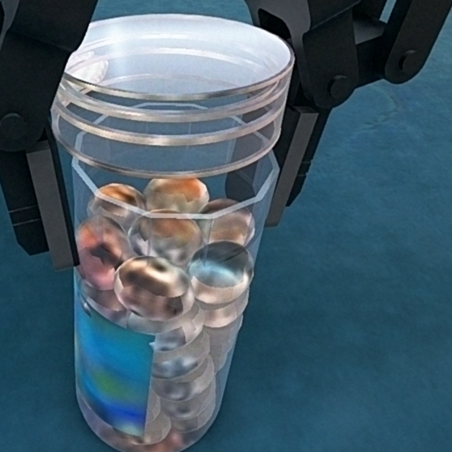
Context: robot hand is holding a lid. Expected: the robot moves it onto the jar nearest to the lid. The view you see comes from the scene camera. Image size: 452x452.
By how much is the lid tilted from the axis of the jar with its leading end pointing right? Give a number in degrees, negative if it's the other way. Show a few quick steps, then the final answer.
Leading end at (165, 119)
10 mm back along its center line: (166, 80)
If it were straight, that would be at (168, 81)
The difference has a component of 1.7 px left
At about 4.29 px/mm, that's 1.7 / 4.29 = 0.4 mm
Its back end leans asin(0.4 / 10) = 2° that way, so its leading end points right
=> 2
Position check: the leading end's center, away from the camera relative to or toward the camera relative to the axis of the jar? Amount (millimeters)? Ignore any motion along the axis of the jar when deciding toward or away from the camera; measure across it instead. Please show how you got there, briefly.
Leading end at (165, 119), jar at (174, 151)
Gap along the axis ≈ 3.9 mm
Pushed straight on, it lands at (164, 132)
Its miss has a component of 18.0 px away from the camera
Scale that way ≈ 2.22 px/mm
Offset = 18.0 / 2.22 = 8.1 mm
=> 8.1 mm away
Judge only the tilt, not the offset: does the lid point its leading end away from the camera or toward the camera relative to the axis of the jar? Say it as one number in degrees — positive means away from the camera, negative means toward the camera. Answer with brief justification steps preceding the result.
If it were straight, the lid would be seen about 60° from end-on
It's seen about 64° from end-on
Its back end leans 64 - 60 = 4° away from the camera, so its leading end points toward the camera
=> -4
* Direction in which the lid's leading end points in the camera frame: [0.00, 0.81, 0.59]
